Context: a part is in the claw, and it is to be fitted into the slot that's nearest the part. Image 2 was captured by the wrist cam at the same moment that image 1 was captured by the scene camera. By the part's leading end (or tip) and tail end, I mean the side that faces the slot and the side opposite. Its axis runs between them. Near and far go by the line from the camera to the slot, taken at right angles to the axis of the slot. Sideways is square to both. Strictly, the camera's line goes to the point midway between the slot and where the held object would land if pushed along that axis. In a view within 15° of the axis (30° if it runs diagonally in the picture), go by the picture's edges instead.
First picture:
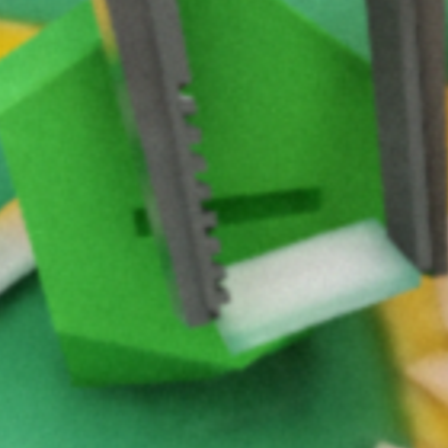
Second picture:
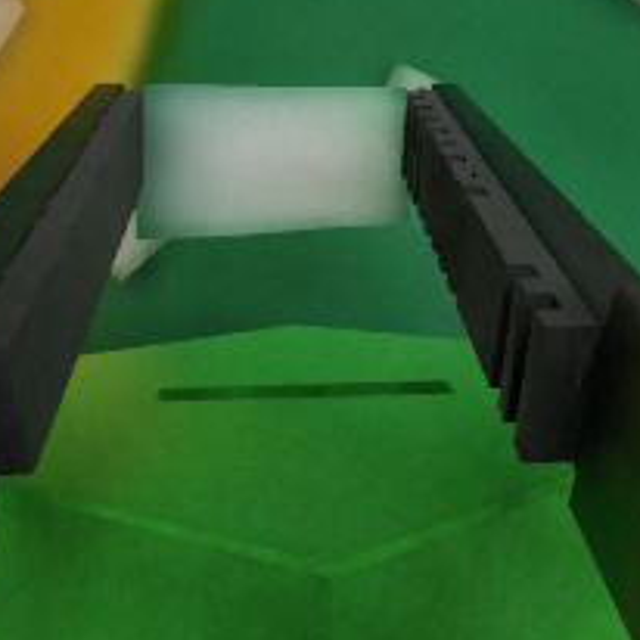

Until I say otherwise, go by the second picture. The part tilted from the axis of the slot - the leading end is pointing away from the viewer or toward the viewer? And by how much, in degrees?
toward, 1 degree
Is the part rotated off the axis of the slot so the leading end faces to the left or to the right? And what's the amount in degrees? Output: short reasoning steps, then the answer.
Leading end at (276, 235)
20 mm back along its center line: (274, 91)
If it were straight, that would be at (274, 90)
The difference has a component of 0.7 px to the left
At about 7.2 px/mm, that's 0.7 / 7.2 = 0.1 mm
Its tail end leans asin(0.1 / 20) = 0° that way
So: 0 degrees
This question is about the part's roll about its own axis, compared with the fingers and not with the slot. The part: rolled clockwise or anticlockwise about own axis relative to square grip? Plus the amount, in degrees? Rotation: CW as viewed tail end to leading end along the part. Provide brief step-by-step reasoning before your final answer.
Across its leading end, its midline runs from (135, 239) to (406, 231)
Square in the fingers, that would run from (137, 238) to (412, 232)
So it's rolled about 9° anticlockwise
So: anticlockwise, 9 degrees
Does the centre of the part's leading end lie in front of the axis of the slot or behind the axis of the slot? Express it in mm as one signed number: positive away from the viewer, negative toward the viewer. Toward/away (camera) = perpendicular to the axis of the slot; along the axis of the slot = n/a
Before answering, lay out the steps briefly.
The second picture: leading end at (276, 235), slot at (305, 390)
The first picture: leading end at (288, 250), slot at (233, 210)
Let g be the gap along the axis, d the offset away from the second picture's camera, and s the offset to the right in the second picture
s ≈ -3.7 mm
In the second picture it looks 20.4 mm out along the axis: 0.96 g + 0.28 d + 0.01 s = 20.4
In the first picture it looks 11.8 mm out along the axis: 0.53 g + 0.73 d - 0.43 s = 11.8
Solving: g = 21.8 mm, d = -1.9 mm
So: -1.9
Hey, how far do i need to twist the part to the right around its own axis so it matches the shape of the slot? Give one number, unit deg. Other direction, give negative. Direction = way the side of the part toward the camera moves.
-9
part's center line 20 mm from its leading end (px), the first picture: (332, 309)
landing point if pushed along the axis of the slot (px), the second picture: (278, 395)
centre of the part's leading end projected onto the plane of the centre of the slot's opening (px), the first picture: (250, 199)
